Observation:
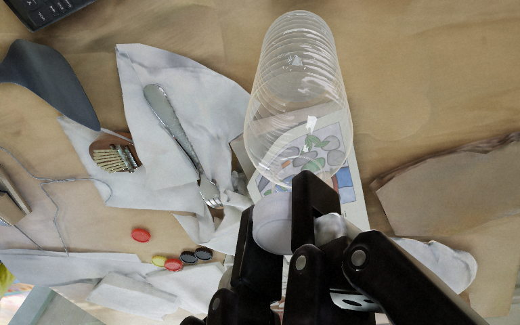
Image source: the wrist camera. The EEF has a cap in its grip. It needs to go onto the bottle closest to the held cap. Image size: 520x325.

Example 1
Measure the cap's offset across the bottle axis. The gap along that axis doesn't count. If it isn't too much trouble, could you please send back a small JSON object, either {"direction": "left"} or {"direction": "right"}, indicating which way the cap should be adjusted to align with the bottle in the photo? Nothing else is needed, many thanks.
{"direction": "right"}
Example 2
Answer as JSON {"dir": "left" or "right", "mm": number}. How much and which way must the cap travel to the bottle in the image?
{"dir": "right", "mm": 4.4}
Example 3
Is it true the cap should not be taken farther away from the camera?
No
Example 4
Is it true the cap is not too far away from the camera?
Yes
